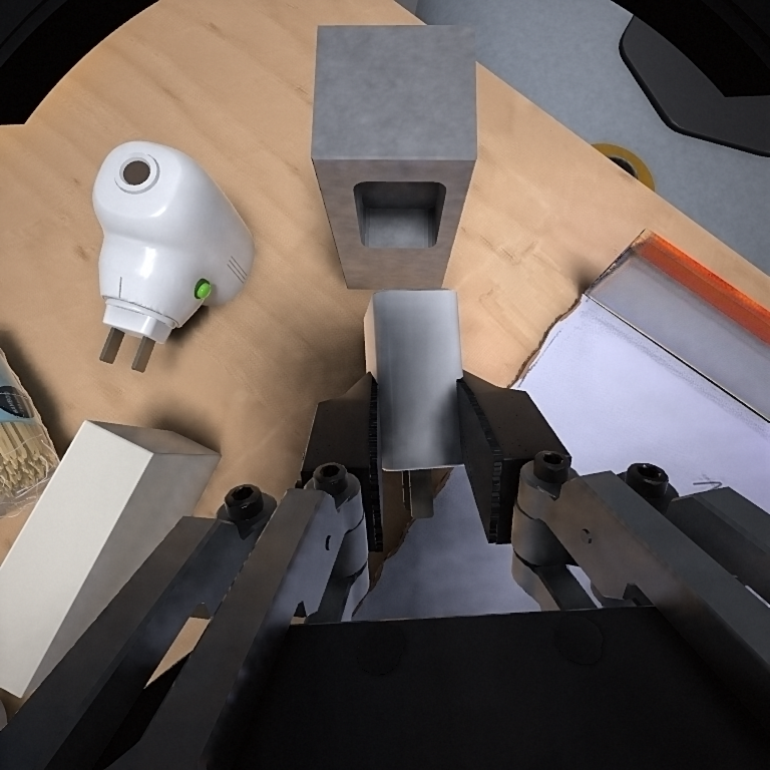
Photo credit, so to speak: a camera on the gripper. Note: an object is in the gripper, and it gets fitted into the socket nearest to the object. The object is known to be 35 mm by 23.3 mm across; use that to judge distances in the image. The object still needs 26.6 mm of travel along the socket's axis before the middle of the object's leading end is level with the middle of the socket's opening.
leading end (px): [405, 304]
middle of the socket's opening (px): [399, 219]
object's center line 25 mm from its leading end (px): [410, 387]
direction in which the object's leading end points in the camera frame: [-0.06, -1.00, 0.08]
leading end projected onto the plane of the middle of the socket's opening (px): [406, 223]
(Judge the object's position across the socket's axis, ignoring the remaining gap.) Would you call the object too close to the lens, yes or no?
No
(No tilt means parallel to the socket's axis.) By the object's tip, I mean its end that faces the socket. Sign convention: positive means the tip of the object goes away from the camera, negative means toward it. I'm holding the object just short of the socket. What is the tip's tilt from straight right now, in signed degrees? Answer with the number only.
-5
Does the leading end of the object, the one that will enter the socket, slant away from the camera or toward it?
toward
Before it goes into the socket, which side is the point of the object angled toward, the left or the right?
It's angled toward the left.
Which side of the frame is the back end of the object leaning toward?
Right
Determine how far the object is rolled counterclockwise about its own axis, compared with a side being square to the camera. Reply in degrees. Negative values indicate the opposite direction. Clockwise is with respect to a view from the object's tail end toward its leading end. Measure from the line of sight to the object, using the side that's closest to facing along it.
-11
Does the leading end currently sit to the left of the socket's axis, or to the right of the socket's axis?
right
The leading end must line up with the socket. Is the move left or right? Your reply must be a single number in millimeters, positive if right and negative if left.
-2.3
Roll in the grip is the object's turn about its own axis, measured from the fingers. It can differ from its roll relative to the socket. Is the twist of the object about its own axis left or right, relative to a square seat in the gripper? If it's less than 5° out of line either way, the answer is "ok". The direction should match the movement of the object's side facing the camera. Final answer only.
right
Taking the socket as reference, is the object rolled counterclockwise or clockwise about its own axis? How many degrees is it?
8° clockwise
